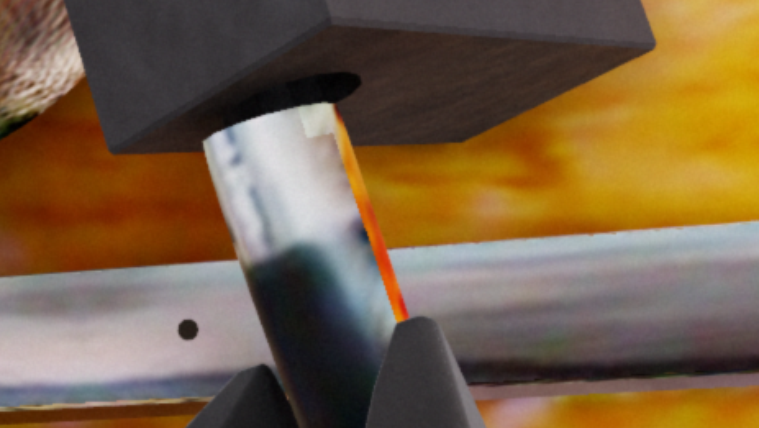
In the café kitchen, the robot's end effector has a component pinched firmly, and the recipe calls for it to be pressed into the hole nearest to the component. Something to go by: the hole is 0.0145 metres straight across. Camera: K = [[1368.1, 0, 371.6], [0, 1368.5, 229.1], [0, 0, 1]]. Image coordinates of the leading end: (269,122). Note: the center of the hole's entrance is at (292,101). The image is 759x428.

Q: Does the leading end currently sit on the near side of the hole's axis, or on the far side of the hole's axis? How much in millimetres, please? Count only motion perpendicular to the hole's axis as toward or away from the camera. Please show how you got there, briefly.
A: Leading end at (269,122), hole at (292,101)
Gap along the axis ≈ 2.2 mm
Pushed straight in, it lands at (262,100)
Its miss has a component of 10.1 px to the near side
Scale that way ≈ 2.75 px/mm
Offset = 10.1 / 2.75 = 3.7 mm
Answer: near side, 3.7 mm
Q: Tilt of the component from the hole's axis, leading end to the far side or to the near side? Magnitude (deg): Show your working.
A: Leading end at (269,122)
20 mm back along its center line: (335,324)
If it were straight, that would be at (333,324)
The difference has a component of 2.0 px to the far side
At about 1.06 px/mm, that's 2.0 / 1.06 = 1.9 mm
Its rear end leans asin(1.9 / 20) = 5° that way, so its leading end points to the near side
Answer: near side, 5°
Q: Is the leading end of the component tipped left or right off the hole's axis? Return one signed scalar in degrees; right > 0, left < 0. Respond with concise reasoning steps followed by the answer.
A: Leading end at (269,122)
20 mm back along its center line: (335,324)
If it were straight, that would be at (333,324)
The difference has a component of 1.8 px right
At about 10.79 px/mm, that's 1.8 / 10.79 = 0.2 mm
Its rear end leans asin(0.2 / 20) = 1° that way, so its leading end points left
Answer: -1
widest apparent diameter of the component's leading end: 140 px
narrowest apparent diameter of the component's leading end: 22 px
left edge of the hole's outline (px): (220,124)
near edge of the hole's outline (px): (286,82)
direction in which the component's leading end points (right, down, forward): [-0.31, -0.95, 0.06]
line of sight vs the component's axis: 81°
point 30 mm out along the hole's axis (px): (386,397)
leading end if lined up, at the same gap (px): (298,123)
